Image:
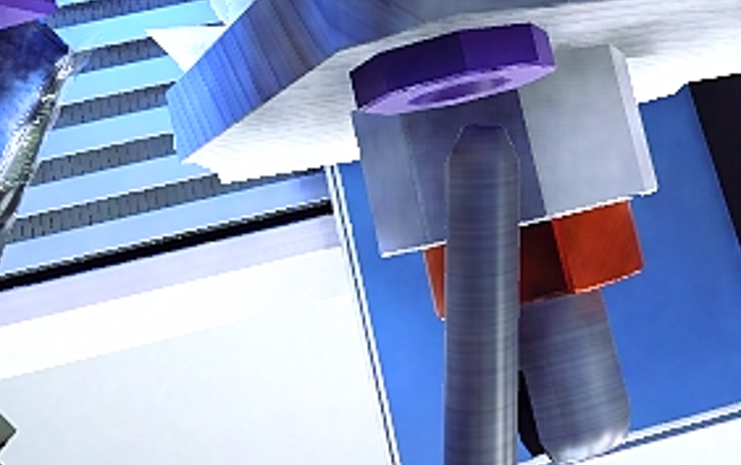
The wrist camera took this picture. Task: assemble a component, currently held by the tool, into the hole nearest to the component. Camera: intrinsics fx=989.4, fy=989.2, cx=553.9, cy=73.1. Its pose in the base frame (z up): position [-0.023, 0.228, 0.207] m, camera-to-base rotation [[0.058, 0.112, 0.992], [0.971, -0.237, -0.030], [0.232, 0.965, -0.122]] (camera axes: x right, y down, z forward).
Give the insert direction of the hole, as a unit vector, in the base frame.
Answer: [0.00, 0.00, -1.00]
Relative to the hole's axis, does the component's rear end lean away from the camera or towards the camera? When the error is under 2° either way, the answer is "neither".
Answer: away
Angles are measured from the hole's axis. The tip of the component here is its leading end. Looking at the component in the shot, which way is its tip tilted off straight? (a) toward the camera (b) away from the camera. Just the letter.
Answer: a
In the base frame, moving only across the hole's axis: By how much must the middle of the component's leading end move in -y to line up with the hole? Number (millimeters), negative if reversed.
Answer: +1.6
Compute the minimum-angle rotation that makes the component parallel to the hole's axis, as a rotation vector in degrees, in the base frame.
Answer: [-14, -4, 0]
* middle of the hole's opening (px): [459, 91]
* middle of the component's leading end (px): [483, 124]
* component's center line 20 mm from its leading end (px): [481, 335]
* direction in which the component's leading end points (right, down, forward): [0.01, -1.00, 0.04]
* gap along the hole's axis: 3.6 mm
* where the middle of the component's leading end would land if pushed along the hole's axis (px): [475, 87]
